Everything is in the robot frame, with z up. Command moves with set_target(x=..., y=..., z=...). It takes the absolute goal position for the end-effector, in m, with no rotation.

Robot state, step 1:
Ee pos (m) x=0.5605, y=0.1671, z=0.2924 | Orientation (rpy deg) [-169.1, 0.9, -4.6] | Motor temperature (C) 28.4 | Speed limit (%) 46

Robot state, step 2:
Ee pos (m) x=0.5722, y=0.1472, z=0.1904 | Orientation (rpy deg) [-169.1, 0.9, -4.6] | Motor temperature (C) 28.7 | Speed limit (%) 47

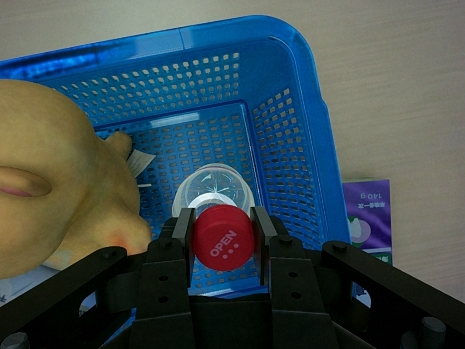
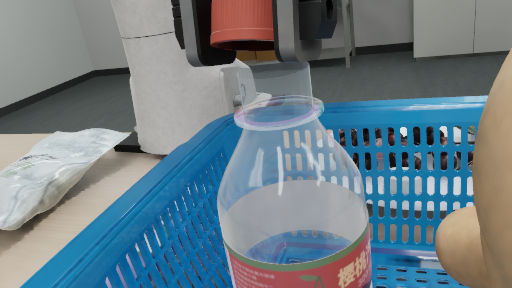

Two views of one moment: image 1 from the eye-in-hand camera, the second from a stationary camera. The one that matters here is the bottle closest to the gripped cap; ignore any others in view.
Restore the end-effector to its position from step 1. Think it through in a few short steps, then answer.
Now at x=0.5722, y=0.1472, z=0.1904
Move by x=-0.0117, y=0.0199, z=0.1020
x: 0.5722 - 0.0117 = 0.5605
y: 0.1472 + 0.0199 = 0.1671
z: 0.1904 + 0.1020 = 0.2924
Answer: set_target(x=0.5605, y=0.1671, z=0.2924)
